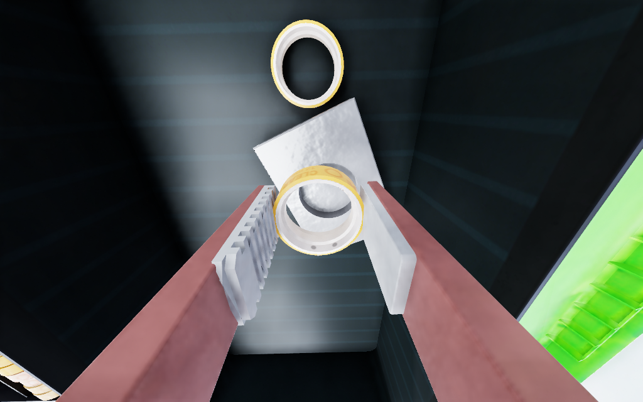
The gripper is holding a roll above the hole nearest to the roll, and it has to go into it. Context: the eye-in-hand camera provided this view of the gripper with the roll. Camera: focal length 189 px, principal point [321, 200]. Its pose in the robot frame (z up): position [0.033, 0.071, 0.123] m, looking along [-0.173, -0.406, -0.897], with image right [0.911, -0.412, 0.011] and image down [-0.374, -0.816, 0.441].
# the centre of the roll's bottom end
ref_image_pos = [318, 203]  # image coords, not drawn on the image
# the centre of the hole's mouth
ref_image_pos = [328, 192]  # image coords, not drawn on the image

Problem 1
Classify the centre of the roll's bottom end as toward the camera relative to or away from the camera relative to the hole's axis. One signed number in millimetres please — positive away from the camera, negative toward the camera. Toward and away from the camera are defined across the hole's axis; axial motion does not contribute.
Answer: -8

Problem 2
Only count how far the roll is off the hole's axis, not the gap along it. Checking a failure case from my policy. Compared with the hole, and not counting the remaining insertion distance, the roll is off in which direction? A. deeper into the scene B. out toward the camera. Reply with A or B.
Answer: B

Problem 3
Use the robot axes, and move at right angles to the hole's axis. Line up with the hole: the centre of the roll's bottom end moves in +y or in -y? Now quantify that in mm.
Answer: -y, 10 mm

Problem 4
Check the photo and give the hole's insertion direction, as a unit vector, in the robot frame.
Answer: [0.00, 0.00, -1.00]

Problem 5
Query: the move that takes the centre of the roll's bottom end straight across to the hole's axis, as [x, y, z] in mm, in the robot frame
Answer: [1.8, -9.8, 0.0]

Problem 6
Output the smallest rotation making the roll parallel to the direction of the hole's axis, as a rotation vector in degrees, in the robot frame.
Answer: [0, 0, 0]

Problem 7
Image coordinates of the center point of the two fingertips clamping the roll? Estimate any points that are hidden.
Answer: [318, 205]

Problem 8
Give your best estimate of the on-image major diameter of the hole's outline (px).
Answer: 60 px

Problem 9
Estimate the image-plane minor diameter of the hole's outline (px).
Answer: 55 px

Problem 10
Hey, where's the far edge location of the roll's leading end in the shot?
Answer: [321, 236]

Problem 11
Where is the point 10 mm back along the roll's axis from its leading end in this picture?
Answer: [318, 215]

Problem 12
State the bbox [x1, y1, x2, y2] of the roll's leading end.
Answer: [278, 164, 358, 236]

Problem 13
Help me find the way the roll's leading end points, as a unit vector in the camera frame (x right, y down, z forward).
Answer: [-0.02, -0.44, 0.90]

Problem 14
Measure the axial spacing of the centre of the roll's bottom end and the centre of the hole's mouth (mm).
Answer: 31 mm

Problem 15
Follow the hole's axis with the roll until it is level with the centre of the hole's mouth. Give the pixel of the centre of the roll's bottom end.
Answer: [318, 179]

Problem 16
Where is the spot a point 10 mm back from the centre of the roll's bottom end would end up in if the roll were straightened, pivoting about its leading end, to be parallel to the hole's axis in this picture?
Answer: [318, 215]
